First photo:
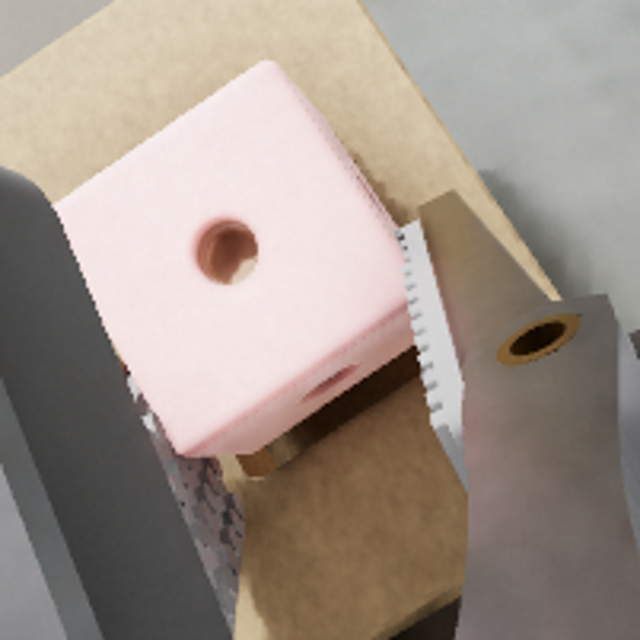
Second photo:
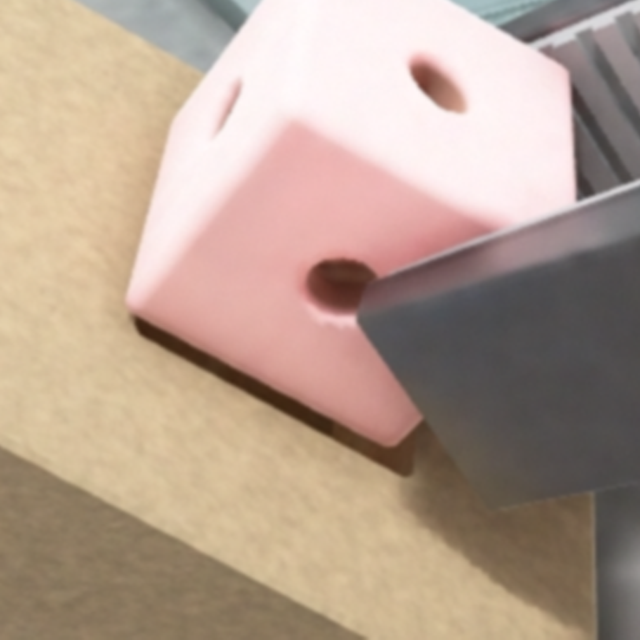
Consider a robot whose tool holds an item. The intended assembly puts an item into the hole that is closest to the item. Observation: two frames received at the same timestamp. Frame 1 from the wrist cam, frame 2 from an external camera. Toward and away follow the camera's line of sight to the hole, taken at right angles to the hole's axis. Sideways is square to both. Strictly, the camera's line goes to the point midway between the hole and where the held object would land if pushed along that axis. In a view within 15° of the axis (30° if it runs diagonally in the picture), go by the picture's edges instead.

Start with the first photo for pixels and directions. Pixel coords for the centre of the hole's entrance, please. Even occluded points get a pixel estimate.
(292, 302)
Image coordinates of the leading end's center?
(285, 280)
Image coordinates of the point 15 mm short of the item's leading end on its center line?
(257, 267)
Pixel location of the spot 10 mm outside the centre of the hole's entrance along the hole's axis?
(273, 294)
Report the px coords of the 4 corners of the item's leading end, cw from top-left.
(123, 247), (320, 111), (457, 316), (248, 457)
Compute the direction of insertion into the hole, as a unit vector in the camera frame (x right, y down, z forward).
[0.23, 0.23, 0.95]
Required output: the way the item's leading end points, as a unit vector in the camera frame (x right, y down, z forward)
[0.21, 0.24, 0.95]
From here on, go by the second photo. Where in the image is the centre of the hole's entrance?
(293, 297)
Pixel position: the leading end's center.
(273, 279)
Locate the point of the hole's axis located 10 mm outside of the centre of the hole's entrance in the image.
(347, 236)
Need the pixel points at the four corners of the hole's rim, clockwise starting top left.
(187, 132), (430, 268), (411, 482), (131, 330)
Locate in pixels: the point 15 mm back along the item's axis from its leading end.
(355, 184)
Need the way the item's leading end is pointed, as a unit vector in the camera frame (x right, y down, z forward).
[-0.46, 0.67, 0.58]
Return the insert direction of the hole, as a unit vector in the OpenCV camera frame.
[-0.46, 0.66, 0.59]
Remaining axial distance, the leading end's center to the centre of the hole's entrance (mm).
0.3 mm
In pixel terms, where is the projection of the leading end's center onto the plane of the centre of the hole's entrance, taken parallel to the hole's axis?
(272, 281)
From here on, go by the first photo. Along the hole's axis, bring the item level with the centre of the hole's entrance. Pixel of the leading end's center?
(285, 281)
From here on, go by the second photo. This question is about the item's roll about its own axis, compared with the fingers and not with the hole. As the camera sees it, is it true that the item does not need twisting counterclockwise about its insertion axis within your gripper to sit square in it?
Yes
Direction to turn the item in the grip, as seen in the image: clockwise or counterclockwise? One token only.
clockwise
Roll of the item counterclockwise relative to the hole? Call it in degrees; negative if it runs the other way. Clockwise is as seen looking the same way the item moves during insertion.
+1.1
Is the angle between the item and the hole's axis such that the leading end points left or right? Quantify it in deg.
0.0°
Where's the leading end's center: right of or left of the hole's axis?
Left
